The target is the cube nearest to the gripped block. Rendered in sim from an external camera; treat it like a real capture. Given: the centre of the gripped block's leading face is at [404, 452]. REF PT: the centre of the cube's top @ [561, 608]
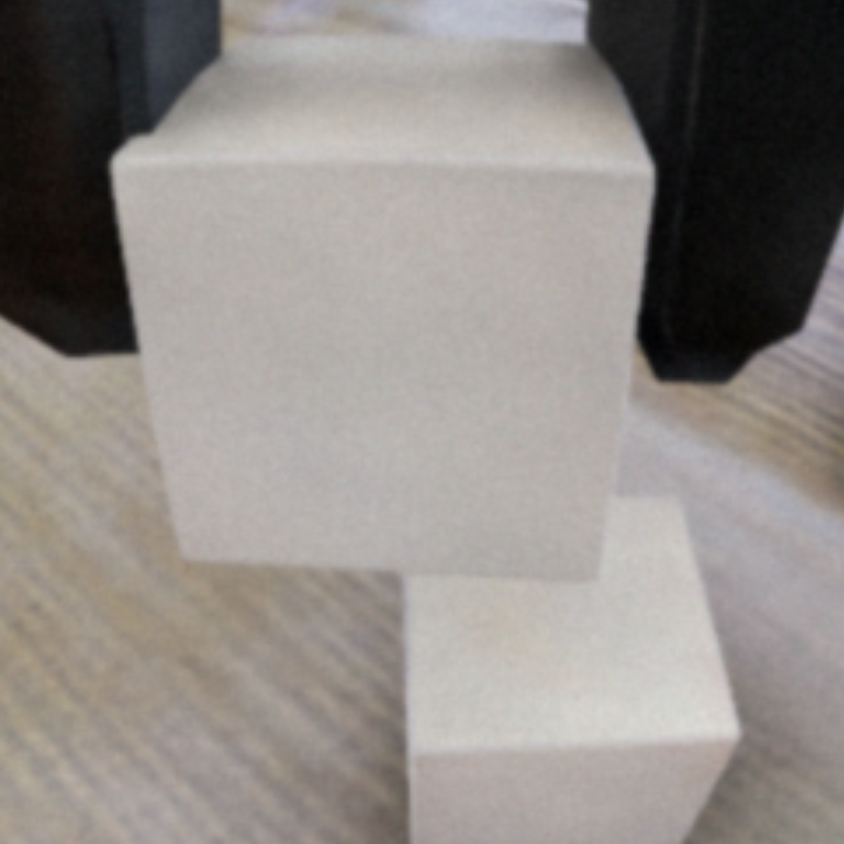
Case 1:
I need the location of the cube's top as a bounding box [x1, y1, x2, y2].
[400, 490, 746, 754]
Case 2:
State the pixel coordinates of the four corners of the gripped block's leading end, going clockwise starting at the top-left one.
[262, 354], [578, 365], [599, 590], [180, 570]
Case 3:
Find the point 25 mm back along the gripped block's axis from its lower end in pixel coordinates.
[401, 147]
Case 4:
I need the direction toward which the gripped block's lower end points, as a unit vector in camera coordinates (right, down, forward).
[-0.03, 0.74, 0.67]
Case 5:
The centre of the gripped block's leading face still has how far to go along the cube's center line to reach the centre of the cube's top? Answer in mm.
19.8 mm
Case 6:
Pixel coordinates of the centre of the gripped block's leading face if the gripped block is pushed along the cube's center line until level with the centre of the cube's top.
[408, 604]
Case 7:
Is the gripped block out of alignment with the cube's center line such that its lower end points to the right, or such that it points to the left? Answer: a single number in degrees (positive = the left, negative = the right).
-0.8
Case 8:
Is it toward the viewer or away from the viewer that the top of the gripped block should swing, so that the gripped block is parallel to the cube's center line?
Toward
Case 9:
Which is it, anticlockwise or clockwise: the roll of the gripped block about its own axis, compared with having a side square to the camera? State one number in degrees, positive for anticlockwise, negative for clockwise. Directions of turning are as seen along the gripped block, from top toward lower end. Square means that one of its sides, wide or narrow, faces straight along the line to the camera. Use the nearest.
-5.6
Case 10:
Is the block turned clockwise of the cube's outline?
Yes.
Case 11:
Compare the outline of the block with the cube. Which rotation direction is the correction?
Counterclockwise
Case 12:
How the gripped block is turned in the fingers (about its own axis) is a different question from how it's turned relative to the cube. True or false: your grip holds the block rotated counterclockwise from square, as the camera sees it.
False
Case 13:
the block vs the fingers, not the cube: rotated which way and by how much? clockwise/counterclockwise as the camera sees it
clockwise, 5.4°
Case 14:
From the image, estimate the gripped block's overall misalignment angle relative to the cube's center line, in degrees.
7.6 deg
